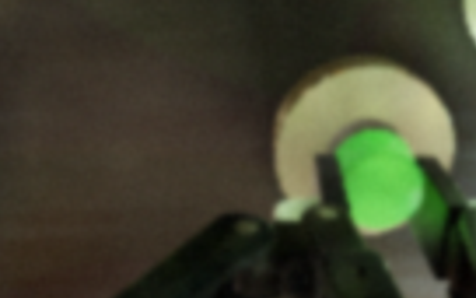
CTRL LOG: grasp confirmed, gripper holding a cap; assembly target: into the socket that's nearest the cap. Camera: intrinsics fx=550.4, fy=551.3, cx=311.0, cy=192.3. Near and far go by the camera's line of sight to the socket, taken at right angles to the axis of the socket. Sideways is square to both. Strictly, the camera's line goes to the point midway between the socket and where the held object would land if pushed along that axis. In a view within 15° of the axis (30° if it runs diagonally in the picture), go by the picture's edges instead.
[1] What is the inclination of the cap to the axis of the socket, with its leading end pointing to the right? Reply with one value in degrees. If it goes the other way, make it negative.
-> 2
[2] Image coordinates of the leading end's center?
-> (370, 166)
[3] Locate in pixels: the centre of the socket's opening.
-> (365, 157)
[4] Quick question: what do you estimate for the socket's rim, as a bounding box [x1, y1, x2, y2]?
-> [325, 118, 404, 193]
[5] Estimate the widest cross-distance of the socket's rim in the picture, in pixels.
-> 81
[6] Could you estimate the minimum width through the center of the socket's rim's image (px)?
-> 73
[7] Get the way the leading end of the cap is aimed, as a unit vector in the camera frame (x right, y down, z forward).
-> [-0.08, -0.47, 0.88]
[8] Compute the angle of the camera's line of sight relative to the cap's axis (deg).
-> 27
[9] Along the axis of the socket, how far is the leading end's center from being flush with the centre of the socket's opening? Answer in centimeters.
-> Hard to tell at this size: about 0.20 to 2.20 cm. A closer look would help.
